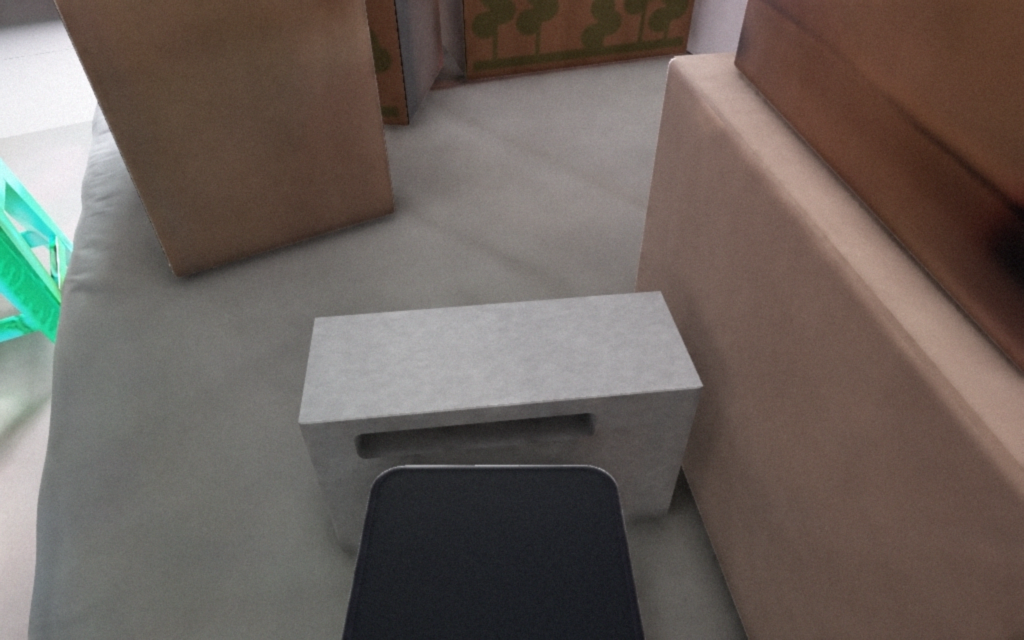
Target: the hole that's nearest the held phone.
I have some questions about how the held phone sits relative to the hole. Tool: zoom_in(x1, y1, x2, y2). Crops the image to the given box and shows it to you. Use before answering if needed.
zoom_in(280, 200, 720, 640)
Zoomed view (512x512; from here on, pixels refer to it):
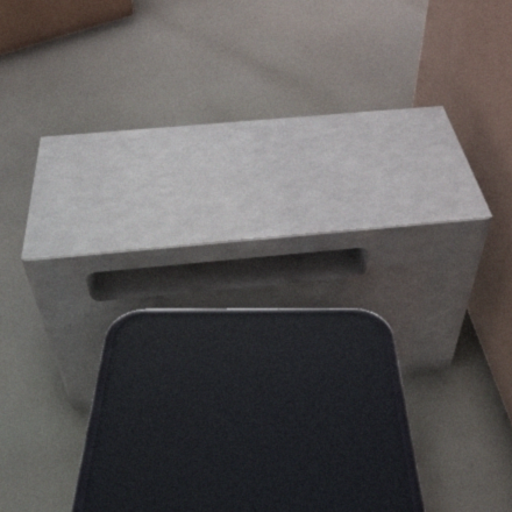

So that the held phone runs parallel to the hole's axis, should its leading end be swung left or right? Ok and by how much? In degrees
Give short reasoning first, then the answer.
Leading end at [250, 317]
30 mm back along its center line: [249, 413]
If it were straight, that would be at [261, 417]
The difference has a component of 11.8 px left
At about 4.04 px/mm, that's 11.8 / 4.04 = 2.9 mm
Its tail end leans asin(2.9 / 30) = 6° that way, so its leading end points right
=> Left, 6 degrees

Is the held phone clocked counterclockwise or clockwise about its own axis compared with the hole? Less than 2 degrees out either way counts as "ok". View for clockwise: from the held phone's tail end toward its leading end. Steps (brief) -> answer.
Across its leading end, its midline runs from [128, 317] to [371, 316]
Matched to the hole, that would run from [128, 319] to [371, 315]
So it's rolled about 1° clockwise
=> ok

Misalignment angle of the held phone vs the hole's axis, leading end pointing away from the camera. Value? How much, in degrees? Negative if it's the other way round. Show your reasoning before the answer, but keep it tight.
If it were straight, the held phone would be seen about 55° from end-on
It's seen about 50° from end-on
Its tail end leans 55 - 50 = 5° closer to the camera, so its leading end points farther from the camera
=> 5

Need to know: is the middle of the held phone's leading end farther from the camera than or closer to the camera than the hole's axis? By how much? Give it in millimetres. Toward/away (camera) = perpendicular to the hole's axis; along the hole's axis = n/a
Farther, 4.2 mm

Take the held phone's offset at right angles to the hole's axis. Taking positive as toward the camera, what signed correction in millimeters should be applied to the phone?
+4.2 mm
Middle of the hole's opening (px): [229, 274]
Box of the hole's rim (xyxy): [84, 246, 369, 302]
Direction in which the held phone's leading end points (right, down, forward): [-0.02, -0.61, 0.80]
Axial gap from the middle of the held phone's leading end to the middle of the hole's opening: 12.3 mm
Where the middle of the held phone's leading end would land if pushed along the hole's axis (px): [246, 281]
